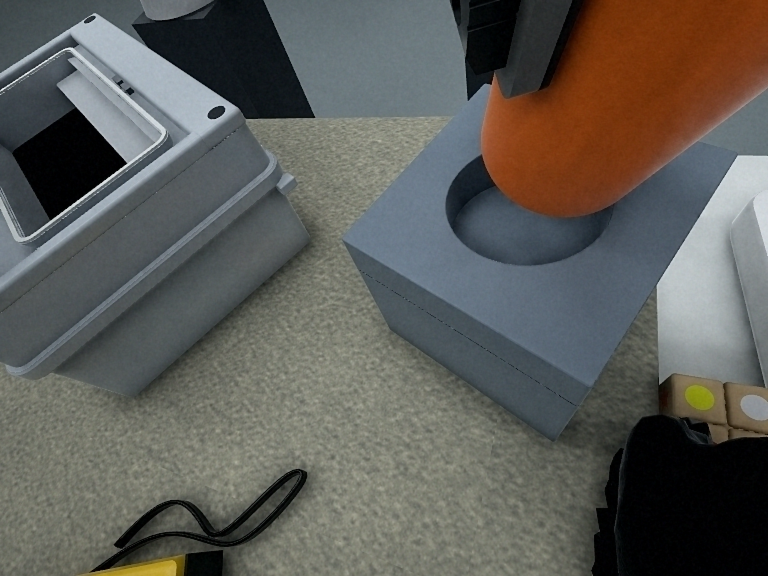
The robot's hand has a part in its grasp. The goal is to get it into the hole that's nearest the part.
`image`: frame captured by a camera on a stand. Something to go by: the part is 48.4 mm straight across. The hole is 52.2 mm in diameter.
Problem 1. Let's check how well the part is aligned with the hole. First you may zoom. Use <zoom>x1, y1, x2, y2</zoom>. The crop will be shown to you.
<zoom>290, 0, 750, 460</zoom>
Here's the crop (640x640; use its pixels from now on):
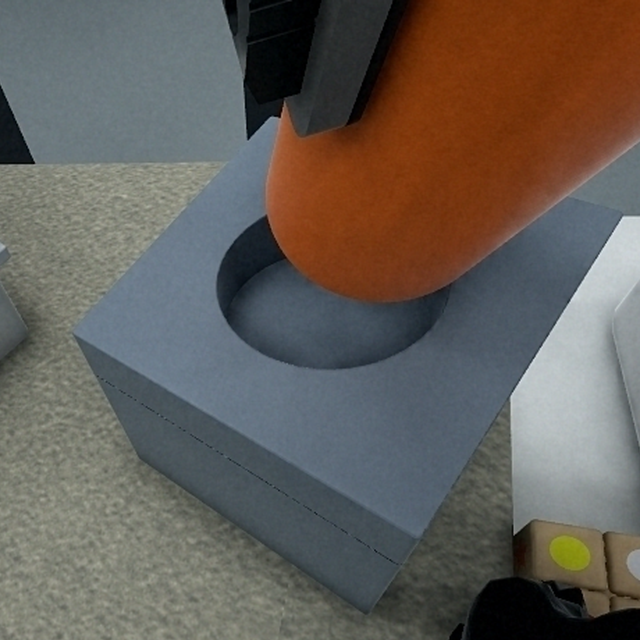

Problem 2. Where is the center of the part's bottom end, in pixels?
(379, 194)

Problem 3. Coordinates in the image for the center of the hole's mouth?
(327, 275)

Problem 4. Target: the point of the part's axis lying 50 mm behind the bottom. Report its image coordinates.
(498, 11)

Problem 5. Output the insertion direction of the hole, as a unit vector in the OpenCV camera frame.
[0.23, 0.49, 0.84]

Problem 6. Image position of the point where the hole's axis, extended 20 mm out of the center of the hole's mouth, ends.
(333, 211)

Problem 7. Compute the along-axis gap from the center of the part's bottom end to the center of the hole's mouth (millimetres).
16.8 mm

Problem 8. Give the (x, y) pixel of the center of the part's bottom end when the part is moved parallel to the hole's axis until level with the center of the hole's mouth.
(370, 249)

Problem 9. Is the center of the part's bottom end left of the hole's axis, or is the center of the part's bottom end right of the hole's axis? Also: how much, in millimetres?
Right, 8.8 mm

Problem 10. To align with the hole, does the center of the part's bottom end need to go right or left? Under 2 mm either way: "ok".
Left

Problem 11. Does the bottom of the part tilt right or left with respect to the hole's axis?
Left

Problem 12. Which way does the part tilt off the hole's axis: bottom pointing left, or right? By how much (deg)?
Left, 11.2°

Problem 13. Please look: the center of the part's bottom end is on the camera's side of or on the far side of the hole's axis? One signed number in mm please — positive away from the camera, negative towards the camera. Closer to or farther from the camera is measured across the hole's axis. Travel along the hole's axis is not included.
+8.7

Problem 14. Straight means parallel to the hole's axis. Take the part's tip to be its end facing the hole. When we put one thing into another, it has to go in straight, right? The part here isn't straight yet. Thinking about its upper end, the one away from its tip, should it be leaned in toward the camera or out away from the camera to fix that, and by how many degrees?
Out away from the camera, 21.0 degrees.

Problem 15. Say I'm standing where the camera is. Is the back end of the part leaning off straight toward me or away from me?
Toward
